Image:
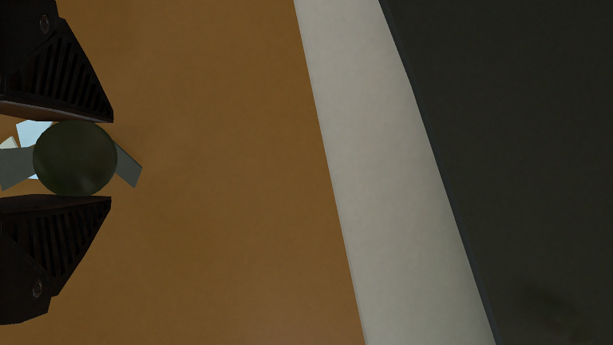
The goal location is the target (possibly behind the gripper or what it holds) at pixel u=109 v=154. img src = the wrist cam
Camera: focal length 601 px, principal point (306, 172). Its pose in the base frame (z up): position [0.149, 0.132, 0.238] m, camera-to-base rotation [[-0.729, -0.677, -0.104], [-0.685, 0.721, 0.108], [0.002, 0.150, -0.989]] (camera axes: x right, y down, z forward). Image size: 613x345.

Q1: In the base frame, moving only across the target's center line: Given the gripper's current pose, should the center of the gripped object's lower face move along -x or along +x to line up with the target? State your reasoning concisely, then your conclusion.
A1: Move toward the bottom of the picture ≈ 2.5 mm, along [-0.89, 0.46, 0.00]
Move to the far side ≈ 0.2 mm, along [0.46, 0.89, 0.00]
x: 2.5 × -0.89 + 0.2 × 0.46 = -2.1 mm
Answer: -x
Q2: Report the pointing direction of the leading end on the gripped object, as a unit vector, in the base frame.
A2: [0.10, 0.12, -0.99]
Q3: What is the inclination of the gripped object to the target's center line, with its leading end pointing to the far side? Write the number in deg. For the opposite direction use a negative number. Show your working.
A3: If it were straight, the gripped object would be seen about 22° from end-on
It's seen about 13° from end-on
Its rear end leans 22 - 13 = 9° to the near side, so its leading end points to the far side
Answer: 9
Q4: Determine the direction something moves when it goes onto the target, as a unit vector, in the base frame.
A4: [0.00, 0.00, -1.00]
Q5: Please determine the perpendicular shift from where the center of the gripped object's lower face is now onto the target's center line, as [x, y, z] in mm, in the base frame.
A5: [-2.1, 1.3, 0.0]
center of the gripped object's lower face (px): (78, 157)
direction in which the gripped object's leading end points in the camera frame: [-0.16, -0.13, 0.98]
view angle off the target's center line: 19 degrees
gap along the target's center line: 30.2 mm
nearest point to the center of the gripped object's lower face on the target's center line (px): (80, 164)
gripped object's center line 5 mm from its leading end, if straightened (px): (72, 159)
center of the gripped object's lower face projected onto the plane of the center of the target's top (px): (107, 147)
